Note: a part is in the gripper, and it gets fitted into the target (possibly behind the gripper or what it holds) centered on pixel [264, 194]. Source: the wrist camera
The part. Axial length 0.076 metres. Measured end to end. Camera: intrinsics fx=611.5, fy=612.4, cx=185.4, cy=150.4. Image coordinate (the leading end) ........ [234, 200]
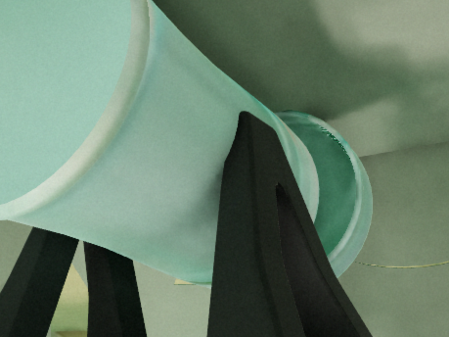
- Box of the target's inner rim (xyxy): [182, 113, 355, 283]
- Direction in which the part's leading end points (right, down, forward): [0.54, 0.35, 0.77]
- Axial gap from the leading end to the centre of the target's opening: 3.5 mm
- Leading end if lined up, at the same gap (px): [259, 189]
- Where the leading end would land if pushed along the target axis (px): [239, 205]

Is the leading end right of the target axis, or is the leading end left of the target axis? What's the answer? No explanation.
Left

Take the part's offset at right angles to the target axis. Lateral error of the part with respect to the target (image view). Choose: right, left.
Left

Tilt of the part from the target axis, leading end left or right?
Right

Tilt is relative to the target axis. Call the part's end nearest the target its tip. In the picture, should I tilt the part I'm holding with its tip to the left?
Yes

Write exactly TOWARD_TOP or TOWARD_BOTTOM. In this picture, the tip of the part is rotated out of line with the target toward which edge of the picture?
TOWARD_TOP

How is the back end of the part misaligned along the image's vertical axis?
Tilted down

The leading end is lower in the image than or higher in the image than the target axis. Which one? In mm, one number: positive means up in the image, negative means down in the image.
-2.0
